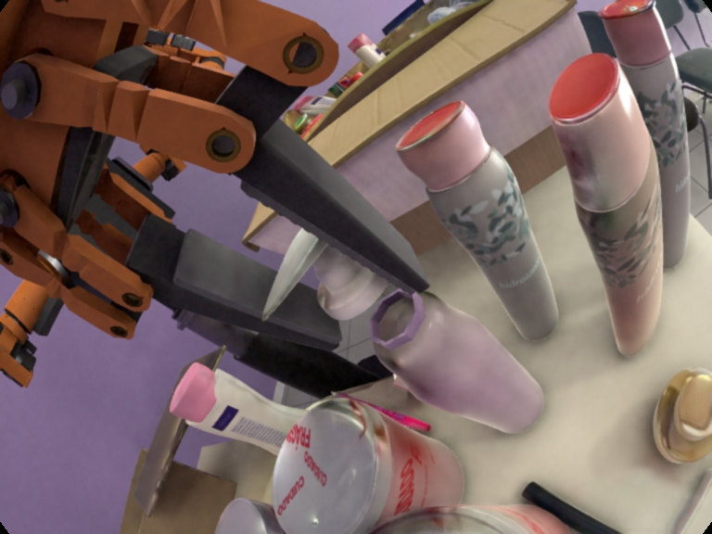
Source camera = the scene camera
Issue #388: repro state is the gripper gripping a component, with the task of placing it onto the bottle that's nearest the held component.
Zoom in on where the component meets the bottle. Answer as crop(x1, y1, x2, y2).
crop(250, 190, 470, 410)
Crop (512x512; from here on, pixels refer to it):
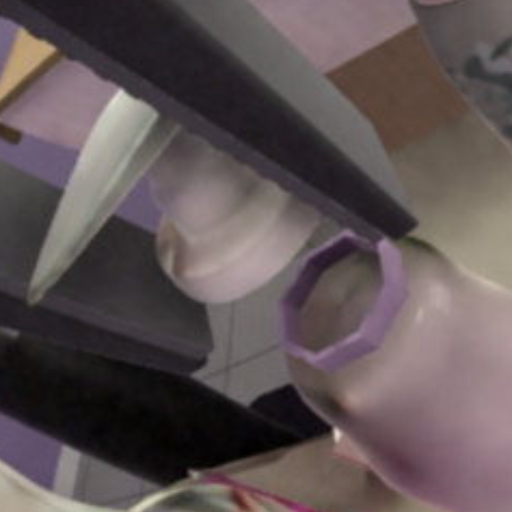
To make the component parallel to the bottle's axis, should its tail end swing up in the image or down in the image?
Down
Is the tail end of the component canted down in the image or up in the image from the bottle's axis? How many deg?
Up, 3°
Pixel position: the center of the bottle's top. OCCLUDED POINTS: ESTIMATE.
(330, 292)
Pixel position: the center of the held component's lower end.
(253, 221)
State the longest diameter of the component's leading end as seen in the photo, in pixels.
196 px
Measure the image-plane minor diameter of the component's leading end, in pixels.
104 px
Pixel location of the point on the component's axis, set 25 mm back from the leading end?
(139, 123)
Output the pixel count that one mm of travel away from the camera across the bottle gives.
3.6
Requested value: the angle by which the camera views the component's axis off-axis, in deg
58°
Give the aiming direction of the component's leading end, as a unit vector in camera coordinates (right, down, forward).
[0.65, 0.59, 0.48]
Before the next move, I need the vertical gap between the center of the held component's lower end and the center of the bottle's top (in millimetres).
21.2 mm
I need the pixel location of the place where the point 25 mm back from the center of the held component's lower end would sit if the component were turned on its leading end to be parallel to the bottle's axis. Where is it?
(133, 129)
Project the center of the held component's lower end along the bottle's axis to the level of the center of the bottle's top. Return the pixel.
(336, 285)
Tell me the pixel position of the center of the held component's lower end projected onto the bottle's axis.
(246, 229)
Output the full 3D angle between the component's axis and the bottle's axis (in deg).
3°
